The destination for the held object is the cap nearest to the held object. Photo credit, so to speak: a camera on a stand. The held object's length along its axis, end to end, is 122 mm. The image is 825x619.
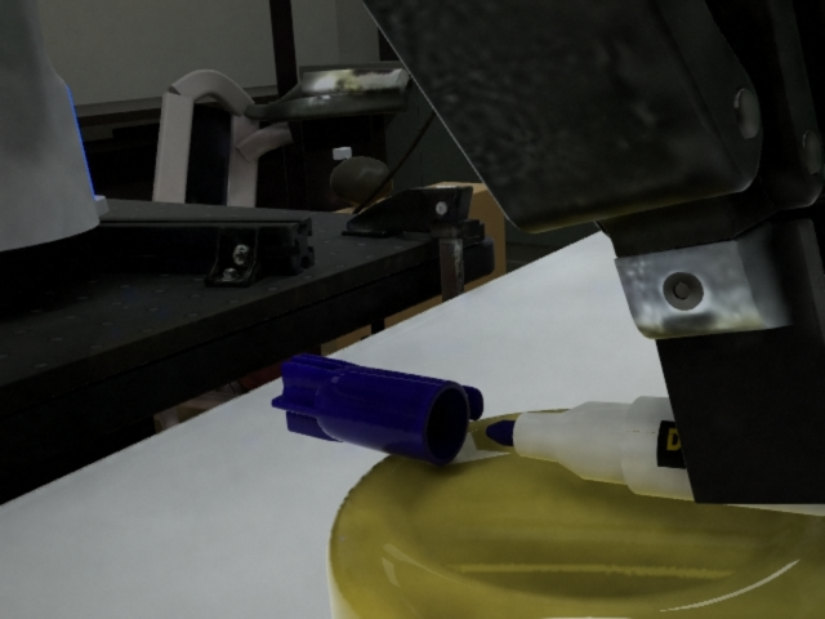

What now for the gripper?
Tilt the held object's rear end 5.8° down in the image and 3.3° away from the camera, pivoting on its leading end. Shift the held object 6 mm away from the camera. Then push it straight in.
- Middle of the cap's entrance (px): (447, 423)
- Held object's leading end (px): (486, 431)
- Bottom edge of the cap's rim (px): (440, 459)
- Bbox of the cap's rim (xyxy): [426, 388, 467, 459]
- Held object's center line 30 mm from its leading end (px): (651, 445)
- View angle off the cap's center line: 58.1°
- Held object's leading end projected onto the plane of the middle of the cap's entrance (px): (430, 419)
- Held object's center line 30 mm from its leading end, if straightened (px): (652, 466)
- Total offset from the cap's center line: 6 mm
